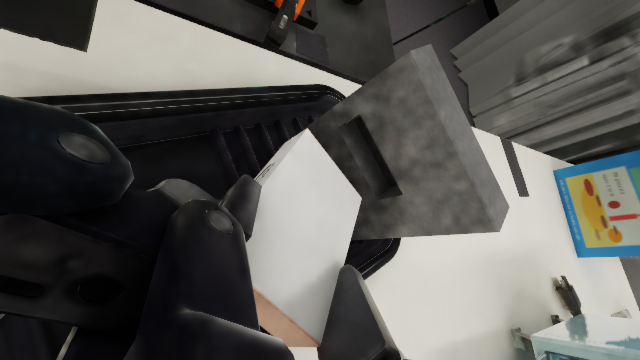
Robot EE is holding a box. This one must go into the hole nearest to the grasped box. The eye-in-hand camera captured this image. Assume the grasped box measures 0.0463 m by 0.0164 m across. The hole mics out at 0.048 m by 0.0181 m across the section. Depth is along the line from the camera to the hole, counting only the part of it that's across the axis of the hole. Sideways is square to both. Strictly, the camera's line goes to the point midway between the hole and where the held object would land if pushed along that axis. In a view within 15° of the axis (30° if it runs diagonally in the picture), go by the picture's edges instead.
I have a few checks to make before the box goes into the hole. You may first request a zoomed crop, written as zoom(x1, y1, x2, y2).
zoom(140, 30, 470, 360)
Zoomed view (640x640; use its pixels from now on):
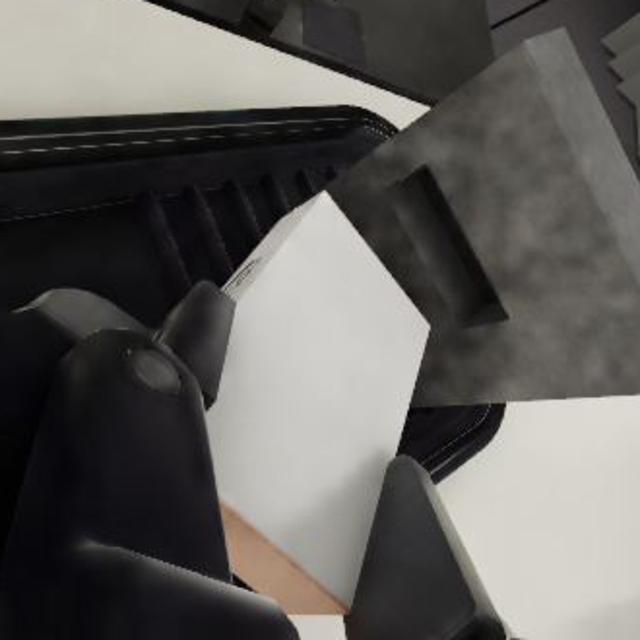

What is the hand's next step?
Swing the box's back end 18.2° toward the top of the picture and 15.3° away from the viewer, pivoting on its leading end. Move the box 9.2 mm toward the bottom of the picture and 6.8 mm toward the viewer. Then push it straight in.

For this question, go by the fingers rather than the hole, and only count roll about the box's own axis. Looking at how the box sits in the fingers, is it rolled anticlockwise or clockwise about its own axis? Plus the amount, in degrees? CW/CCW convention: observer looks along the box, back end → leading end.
6.3° clockwise

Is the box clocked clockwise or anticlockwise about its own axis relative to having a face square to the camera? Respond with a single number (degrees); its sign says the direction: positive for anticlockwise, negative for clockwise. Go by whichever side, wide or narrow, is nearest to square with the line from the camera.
-29.8
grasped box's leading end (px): (357, 273)
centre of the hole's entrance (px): (444, 252)
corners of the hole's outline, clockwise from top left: (383, 189), (426, 163), (510, 319), (460, 330)
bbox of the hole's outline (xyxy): [383, 163, 510, 330]
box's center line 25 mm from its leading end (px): (325, 335)
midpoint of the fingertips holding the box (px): (287, 411)
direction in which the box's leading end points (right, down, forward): [0.30, -0.58, 0.76]
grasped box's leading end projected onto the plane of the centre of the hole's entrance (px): (411, 237)
